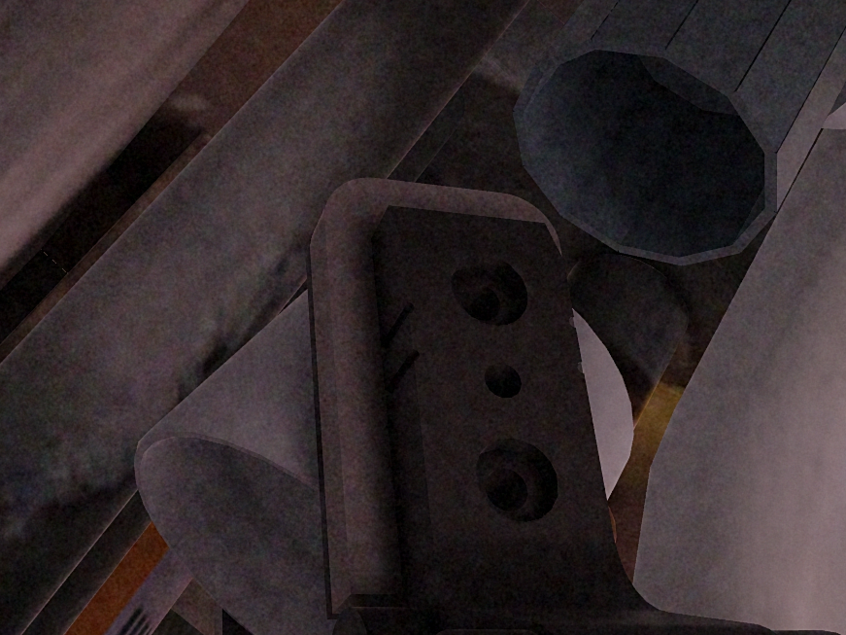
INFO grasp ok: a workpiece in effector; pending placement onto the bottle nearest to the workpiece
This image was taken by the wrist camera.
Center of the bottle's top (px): (639, 160)
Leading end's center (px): (477, 366)
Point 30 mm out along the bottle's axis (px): (529, 333)
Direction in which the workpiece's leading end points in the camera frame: [0.56, -0.65, 0.52]
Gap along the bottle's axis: 34 mm
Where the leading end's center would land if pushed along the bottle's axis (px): (606, 170)
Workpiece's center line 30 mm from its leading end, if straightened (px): (333, 586)
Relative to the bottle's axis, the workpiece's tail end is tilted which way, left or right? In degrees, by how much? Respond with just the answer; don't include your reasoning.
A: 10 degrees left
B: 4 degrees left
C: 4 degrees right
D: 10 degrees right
B
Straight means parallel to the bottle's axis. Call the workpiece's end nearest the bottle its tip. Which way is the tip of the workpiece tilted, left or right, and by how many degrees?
Right, 4 degrees
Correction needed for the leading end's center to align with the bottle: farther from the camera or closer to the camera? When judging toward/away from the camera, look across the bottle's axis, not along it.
Closer
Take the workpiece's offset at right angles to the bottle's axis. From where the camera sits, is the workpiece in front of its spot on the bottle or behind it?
behind
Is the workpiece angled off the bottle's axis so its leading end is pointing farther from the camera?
Yes
